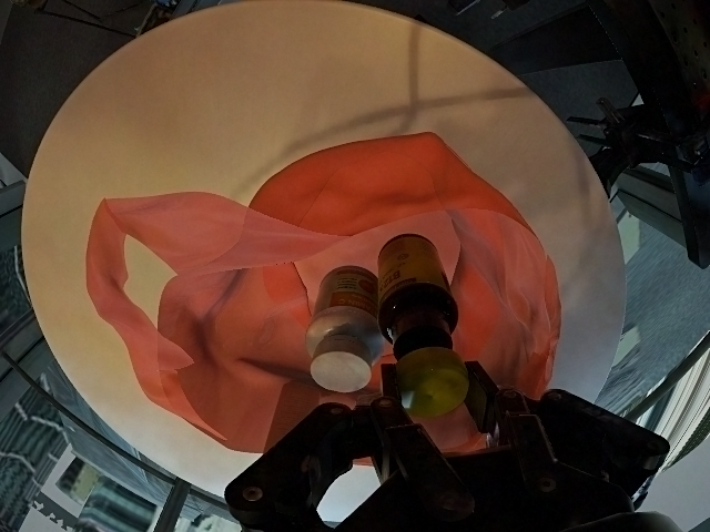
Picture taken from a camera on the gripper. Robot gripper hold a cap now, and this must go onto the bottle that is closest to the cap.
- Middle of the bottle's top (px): (423, 348)
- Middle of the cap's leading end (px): (427, 375)
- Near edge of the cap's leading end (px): (423, 347)
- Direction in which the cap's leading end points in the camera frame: [0.01, -0.45, 0.89]
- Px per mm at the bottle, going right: 1.8
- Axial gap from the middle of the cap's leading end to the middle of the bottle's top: 13.0 mm
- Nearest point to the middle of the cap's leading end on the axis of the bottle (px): (425, 366)
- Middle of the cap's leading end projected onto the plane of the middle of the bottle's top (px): (425, 357)
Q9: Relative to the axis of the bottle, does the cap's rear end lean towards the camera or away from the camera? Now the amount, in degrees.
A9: Towards, 1 deg
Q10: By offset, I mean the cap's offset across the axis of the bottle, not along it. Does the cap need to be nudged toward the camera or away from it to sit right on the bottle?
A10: Toward it
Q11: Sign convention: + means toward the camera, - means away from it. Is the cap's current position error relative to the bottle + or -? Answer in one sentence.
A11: The error is -.
